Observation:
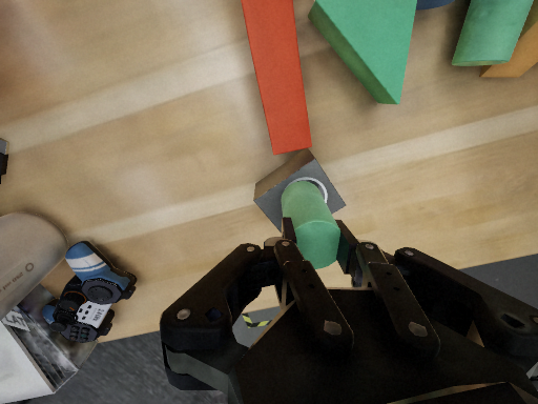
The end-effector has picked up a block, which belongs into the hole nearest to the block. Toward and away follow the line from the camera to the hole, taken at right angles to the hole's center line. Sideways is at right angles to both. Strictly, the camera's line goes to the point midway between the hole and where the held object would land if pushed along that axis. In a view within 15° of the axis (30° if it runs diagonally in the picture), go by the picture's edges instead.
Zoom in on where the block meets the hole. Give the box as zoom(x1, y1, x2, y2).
zoom(260, 160, 370, 270)
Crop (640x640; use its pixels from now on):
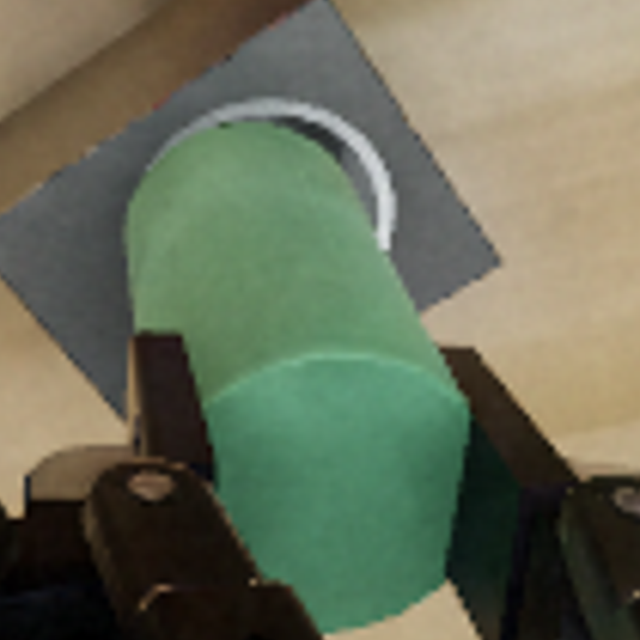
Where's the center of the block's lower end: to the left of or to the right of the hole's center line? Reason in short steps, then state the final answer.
Leading end at x=241, y=229, hole at x=261, y=224
Gap along the axis ≈ 3.5 mm
Pushed straight in, it lands at x=238, y=220
Its miss has a component of 21.4 px to the left
Scale that way ≈ 6.07 px/mm
Offset = 21.4 / 6.07 = 3.5 mm
Final answer: left
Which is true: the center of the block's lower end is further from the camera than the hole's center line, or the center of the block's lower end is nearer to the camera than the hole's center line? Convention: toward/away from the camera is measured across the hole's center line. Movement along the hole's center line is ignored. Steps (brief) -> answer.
Leading end at x=241, y=229, hole at x=261, y=224
Gap along the axis ≈ 3.5 mm
Pushed straight in, it lands at x=238, y=220
Its miss has a component of 10.6 px nearer to the camera
Scale that way ≈ 5.4 px/mm
Offset = 10.6 / 5.4 = 2.0 mm
Final answer: nearer
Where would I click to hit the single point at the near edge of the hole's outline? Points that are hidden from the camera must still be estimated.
x=227, y=120
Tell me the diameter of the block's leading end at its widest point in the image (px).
234 px
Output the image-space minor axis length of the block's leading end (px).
208 px
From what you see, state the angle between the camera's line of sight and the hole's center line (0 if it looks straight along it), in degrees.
26°
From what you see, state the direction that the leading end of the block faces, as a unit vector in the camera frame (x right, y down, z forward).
[0.00, -0.43, 0.90]
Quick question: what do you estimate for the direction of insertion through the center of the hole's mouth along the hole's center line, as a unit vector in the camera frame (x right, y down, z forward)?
[-0.01, -0.43, 0.90]
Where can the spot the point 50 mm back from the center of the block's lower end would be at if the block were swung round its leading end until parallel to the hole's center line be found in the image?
x=291, y=391
